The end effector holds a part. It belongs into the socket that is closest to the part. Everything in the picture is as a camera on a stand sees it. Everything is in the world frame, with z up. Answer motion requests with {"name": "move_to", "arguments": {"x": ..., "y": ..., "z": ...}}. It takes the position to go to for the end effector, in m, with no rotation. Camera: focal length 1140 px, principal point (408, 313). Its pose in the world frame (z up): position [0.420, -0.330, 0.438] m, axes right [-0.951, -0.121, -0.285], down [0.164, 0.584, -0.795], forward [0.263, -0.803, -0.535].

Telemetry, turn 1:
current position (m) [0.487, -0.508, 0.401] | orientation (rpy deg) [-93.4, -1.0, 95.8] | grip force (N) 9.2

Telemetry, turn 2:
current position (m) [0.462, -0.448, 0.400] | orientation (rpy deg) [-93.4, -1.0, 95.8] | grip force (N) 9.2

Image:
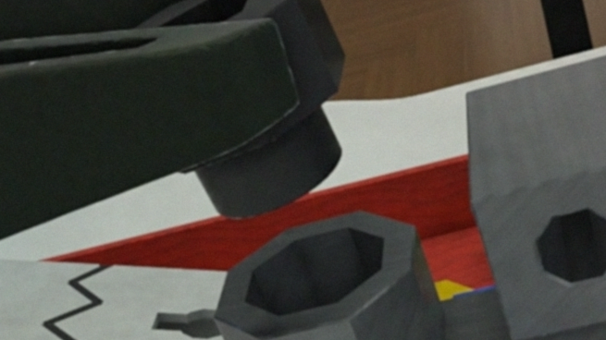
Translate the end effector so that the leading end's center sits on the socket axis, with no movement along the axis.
{"name": "move_to", "arguments": {"x": 0.462, "y": -0.448, "z": 0.400}}
